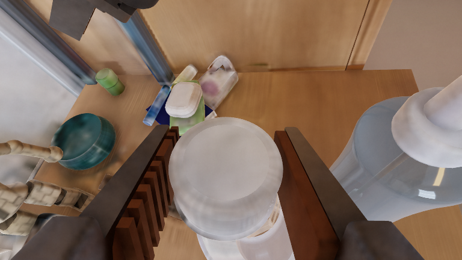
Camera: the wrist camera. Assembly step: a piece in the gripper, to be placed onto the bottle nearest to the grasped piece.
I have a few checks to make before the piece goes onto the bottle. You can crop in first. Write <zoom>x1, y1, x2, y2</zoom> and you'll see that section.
<zoom>170, 100, 330, 260</zoom>
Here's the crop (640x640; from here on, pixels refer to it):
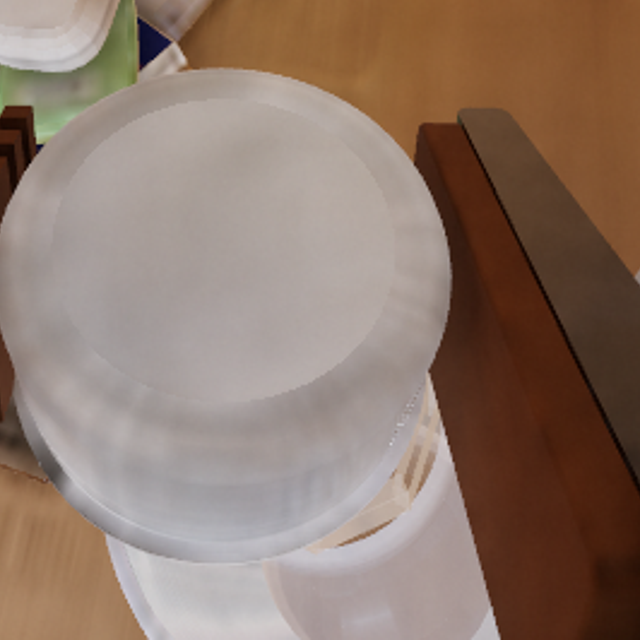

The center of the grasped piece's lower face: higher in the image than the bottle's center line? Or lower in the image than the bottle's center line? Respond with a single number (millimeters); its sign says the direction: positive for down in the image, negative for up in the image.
-0.3

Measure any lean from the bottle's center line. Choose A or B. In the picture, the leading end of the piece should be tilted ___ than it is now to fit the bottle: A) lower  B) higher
B

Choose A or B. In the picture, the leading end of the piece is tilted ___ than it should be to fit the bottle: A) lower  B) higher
A

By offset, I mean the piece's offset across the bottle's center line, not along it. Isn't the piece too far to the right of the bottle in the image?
No

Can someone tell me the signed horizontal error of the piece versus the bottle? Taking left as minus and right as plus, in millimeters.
-4.2 mm

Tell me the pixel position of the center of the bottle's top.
[294, 382]

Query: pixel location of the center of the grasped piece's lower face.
[220, 345]

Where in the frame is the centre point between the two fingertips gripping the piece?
[226, 193]

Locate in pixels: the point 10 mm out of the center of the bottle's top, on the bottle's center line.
[278, 350]

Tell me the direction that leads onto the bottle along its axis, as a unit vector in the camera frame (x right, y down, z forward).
[0.18, 0.49, 0.85]

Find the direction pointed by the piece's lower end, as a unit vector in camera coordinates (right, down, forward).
[-0.04, 0.60, 0.80]

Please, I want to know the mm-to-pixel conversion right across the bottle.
11.7

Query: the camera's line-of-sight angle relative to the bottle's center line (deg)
15.1

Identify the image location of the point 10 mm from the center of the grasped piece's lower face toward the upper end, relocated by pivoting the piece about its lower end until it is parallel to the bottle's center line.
[190, 303]

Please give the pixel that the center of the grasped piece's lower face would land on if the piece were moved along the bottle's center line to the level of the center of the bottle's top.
[246, 380]
